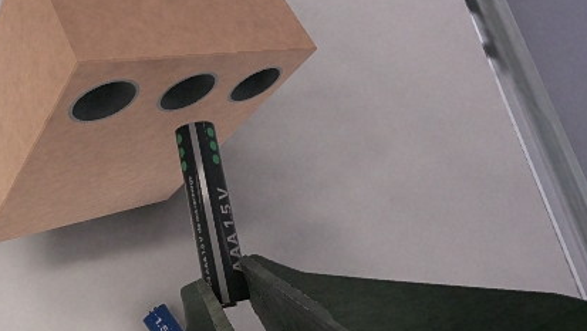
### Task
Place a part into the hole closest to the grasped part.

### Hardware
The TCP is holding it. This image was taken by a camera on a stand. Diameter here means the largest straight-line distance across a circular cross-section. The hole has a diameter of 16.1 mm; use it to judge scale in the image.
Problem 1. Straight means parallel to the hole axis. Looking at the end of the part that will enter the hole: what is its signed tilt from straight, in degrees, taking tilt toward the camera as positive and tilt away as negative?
3°
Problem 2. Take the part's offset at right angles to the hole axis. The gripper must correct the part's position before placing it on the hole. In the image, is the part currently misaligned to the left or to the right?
To the left
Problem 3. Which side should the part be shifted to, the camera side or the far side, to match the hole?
The far side, 2 mm.
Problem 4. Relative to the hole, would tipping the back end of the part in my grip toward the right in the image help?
Yes
